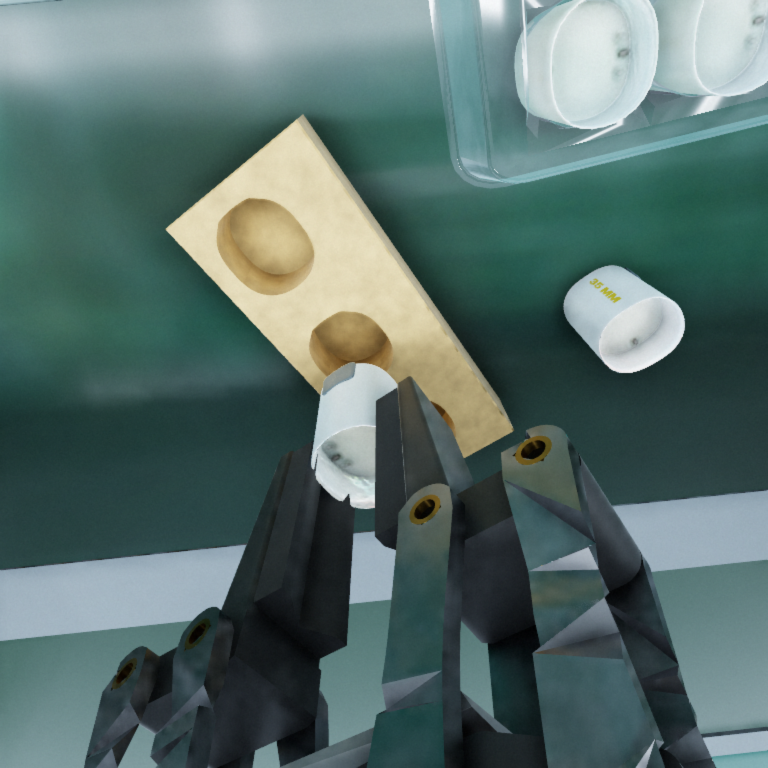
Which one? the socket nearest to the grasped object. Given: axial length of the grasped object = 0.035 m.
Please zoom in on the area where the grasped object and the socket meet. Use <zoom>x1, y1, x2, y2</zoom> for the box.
<zoom>230, 230, 500, 500</zoom>
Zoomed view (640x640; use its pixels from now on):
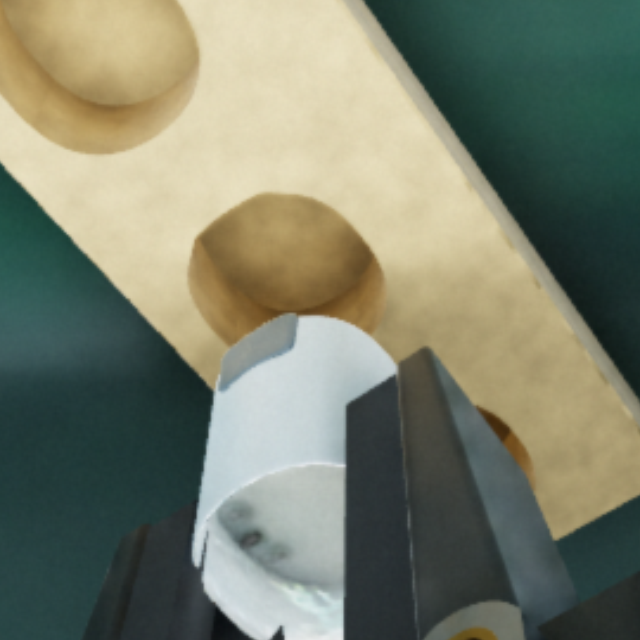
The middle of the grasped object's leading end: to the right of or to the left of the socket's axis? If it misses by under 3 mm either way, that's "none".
Right
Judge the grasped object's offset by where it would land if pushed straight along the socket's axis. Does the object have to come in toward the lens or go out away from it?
in
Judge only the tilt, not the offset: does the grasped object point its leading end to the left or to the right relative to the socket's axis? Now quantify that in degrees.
1° right
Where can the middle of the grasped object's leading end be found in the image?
[315, 400]
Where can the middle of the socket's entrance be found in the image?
[287, 286]
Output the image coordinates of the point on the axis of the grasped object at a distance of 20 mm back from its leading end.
[317, 485]
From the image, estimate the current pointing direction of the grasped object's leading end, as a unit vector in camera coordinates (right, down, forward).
[-0.05, -0.52, 0.86]
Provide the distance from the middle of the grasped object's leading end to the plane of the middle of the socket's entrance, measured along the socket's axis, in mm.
22.0
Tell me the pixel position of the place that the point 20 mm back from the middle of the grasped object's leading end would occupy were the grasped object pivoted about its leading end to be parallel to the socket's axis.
[320, 486]
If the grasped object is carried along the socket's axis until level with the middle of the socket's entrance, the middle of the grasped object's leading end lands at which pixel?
[311, 324]
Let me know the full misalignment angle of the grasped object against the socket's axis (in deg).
1
